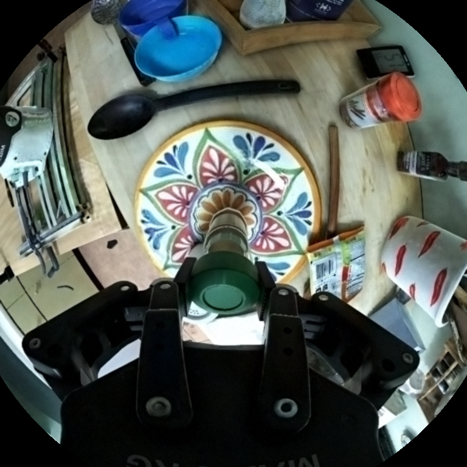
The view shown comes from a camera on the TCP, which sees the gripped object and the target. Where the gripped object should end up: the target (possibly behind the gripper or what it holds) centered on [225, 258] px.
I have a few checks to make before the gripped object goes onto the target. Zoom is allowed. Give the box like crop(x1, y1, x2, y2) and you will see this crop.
crop(160, 180, 300, 320)
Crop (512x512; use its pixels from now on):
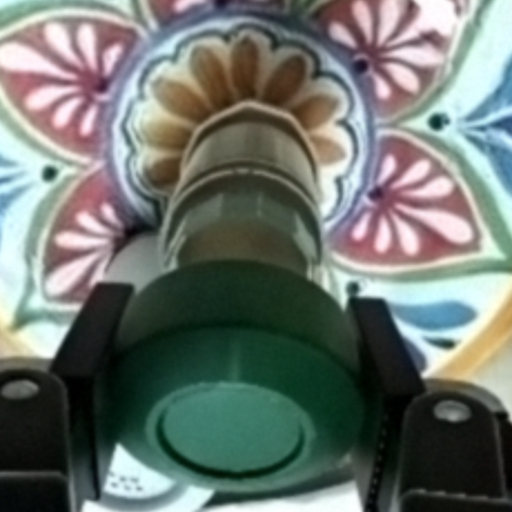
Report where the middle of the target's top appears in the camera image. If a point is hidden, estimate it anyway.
x=240, y=285
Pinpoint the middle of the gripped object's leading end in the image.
x=236, y=351
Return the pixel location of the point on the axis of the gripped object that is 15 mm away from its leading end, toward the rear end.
x=231, y=420
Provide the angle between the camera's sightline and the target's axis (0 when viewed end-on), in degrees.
27°
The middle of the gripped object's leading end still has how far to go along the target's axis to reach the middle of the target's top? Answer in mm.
36 mm
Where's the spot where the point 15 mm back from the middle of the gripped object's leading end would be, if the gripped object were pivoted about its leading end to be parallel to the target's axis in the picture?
x=233, y=404
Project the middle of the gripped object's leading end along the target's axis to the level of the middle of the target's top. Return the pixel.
x=243, y=263
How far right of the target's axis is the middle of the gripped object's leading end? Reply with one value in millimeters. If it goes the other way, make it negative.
0
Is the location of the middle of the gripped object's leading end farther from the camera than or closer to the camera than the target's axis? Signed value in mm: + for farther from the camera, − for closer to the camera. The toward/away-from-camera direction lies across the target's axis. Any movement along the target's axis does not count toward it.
-5
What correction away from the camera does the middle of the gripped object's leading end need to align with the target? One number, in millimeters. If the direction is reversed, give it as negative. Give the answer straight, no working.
5
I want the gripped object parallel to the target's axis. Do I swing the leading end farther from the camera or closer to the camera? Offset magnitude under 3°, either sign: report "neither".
Farther
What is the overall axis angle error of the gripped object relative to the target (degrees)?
13°
